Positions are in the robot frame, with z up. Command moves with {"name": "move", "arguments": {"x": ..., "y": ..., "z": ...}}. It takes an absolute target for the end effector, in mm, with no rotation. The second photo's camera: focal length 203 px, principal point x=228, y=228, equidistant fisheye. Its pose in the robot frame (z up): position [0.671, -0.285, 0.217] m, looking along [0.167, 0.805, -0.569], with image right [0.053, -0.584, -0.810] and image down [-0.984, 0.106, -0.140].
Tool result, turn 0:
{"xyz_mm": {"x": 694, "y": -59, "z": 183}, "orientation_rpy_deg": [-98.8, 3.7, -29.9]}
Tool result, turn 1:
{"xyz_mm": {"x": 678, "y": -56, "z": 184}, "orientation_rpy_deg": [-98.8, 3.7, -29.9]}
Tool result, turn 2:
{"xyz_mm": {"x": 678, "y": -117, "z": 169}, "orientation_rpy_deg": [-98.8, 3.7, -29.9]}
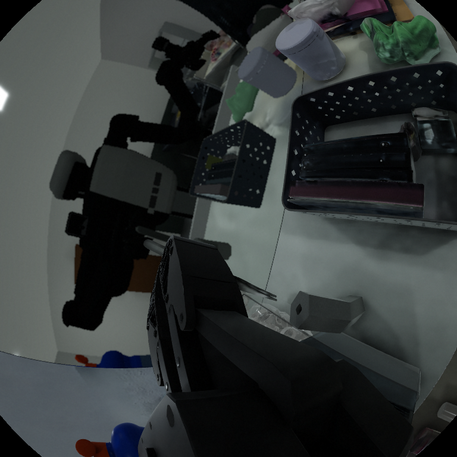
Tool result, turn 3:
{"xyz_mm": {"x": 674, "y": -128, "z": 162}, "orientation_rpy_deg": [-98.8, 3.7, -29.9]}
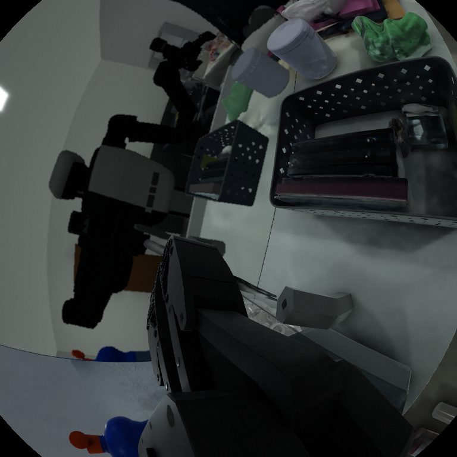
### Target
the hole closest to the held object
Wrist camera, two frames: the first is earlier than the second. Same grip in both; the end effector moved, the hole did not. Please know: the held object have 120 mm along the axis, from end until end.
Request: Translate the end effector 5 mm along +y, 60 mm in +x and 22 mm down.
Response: {"name": "move", "arguments": {"x": 734, "y": -123, "z": 140}}
